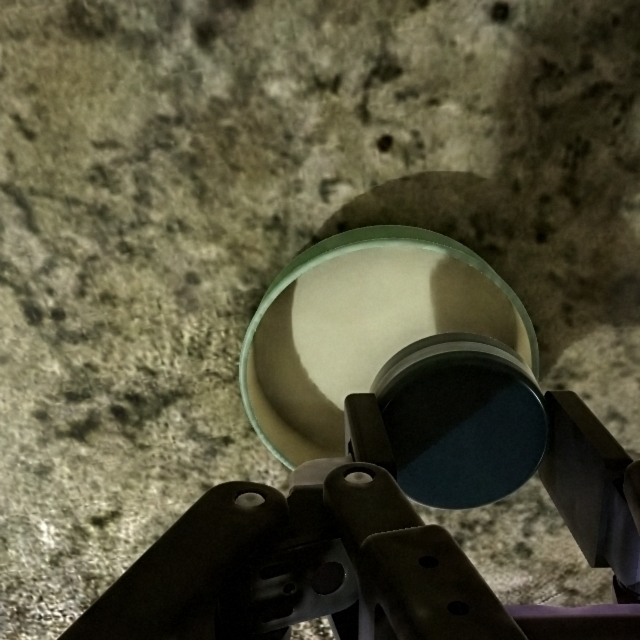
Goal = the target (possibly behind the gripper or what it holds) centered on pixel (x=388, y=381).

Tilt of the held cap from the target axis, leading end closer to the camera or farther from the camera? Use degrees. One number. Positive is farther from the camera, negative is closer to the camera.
1

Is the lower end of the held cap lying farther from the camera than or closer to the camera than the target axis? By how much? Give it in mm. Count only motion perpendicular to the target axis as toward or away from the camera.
farther, 5.3 mm

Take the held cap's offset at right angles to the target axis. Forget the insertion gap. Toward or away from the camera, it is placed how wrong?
Too far away from the camera
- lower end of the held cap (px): (451, 407)
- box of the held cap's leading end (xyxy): [366, 331, 538, 477]
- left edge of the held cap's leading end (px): (367, 424)
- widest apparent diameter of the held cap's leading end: 173 px
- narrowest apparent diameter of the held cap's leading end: 145 px
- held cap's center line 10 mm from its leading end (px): (458, 431)
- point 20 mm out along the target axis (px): (395, 428)
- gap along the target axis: 8.6 mm
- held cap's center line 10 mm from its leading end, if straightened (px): (458, 432)
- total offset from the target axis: 14.4 mm
